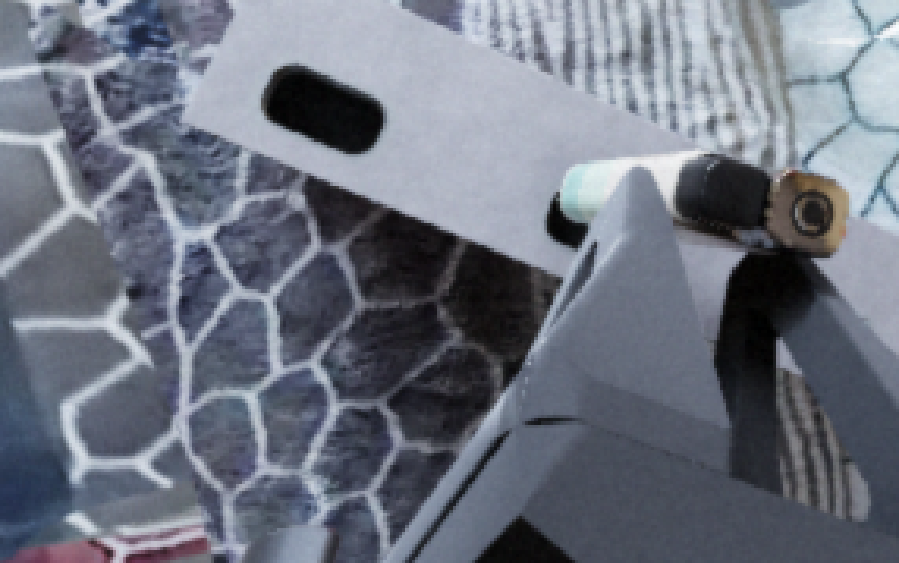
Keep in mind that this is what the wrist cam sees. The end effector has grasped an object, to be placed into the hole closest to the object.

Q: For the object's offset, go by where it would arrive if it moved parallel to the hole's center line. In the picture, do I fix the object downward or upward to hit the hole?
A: Fix it downward in the picture.
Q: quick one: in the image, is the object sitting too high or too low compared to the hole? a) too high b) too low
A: a
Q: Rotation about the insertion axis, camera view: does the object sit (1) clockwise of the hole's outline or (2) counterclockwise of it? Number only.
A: 2
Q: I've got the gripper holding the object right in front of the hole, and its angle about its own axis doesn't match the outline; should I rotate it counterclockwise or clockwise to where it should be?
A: Rotate it 7° clockwise.
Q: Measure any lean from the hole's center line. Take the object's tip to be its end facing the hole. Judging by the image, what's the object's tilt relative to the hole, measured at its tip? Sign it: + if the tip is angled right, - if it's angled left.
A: -4°
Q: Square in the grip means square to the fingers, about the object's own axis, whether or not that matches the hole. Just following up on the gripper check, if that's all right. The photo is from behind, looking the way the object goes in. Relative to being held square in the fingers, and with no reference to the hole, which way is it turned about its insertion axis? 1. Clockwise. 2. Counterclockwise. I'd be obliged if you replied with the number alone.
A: 2
